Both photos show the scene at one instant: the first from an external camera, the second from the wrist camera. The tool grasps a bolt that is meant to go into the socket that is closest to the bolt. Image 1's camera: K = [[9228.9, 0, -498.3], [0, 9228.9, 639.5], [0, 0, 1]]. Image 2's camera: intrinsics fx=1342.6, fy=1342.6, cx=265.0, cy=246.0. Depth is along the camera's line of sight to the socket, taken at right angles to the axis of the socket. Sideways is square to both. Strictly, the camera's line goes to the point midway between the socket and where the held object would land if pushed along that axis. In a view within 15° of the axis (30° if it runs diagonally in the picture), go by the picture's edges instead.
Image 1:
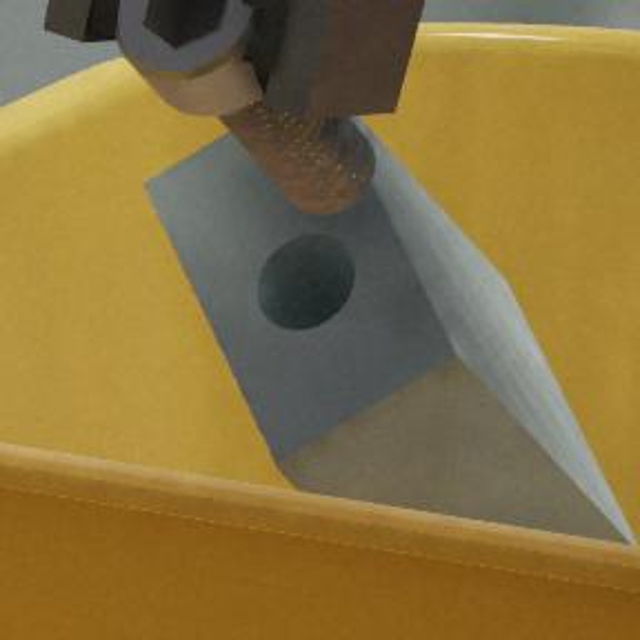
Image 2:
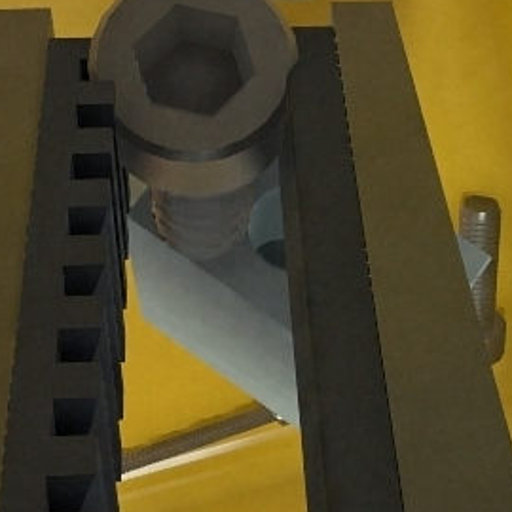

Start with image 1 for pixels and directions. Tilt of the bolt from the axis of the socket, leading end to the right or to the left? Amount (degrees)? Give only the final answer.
left, 1°

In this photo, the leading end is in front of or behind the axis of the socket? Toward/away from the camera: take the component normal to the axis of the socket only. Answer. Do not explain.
in front

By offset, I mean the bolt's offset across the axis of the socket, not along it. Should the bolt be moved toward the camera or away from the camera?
away from the camera

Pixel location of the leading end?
[332, 173]

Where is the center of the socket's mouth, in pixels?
[305, 282]

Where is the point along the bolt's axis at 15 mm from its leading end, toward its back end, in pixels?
[257, 86]

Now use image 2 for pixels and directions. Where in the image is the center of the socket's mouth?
[293, 227]

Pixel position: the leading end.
[202, 214]

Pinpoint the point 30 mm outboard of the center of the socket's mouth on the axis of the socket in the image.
[321, 95]

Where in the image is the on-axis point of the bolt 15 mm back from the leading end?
[198, 145]

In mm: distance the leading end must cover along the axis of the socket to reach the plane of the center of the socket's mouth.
17.0 mm

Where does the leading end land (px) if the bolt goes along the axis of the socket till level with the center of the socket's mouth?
[202, 273]

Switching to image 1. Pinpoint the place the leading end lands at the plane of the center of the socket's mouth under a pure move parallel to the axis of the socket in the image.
[416, 266]

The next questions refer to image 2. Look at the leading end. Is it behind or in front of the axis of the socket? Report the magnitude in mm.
in front, 5.2 mm

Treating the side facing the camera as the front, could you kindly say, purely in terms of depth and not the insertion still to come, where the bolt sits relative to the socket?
In front of it
